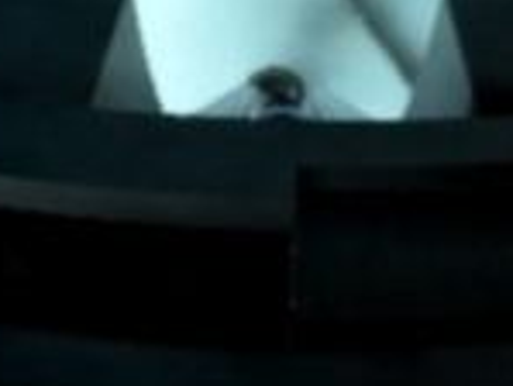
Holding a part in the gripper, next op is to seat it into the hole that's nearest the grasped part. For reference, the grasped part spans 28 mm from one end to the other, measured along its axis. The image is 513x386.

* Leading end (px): [281, 112]
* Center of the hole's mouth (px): [274, 93]
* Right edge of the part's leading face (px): [301, 113]
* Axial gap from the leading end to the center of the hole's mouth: 1.8 mm
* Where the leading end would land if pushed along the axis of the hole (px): [281, 109]
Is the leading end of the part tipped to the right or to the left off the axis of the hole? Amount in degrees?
Unclear from this view: somewhere between 18° left and 18° right. I'd look again from closer, or from another side.
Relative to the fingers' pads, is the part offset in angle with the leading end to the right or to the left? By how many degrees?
Hard to tell from this view: probably between 19° left and 17° right. I'd look again from closer, or from another side.
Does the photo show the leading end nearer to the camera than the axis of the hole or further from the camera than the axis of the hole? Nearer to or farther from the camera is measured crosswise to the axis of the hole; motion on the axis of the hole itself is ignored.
Further
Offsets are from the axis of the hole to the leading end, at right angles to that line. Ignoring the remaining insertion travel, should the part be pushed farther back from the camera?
No.
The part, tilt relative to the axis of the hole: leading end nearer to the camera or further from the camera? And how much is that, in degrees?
Unclear from this view: probably between 3° nearer and 37° further. I'd look again from closer, or from another side.
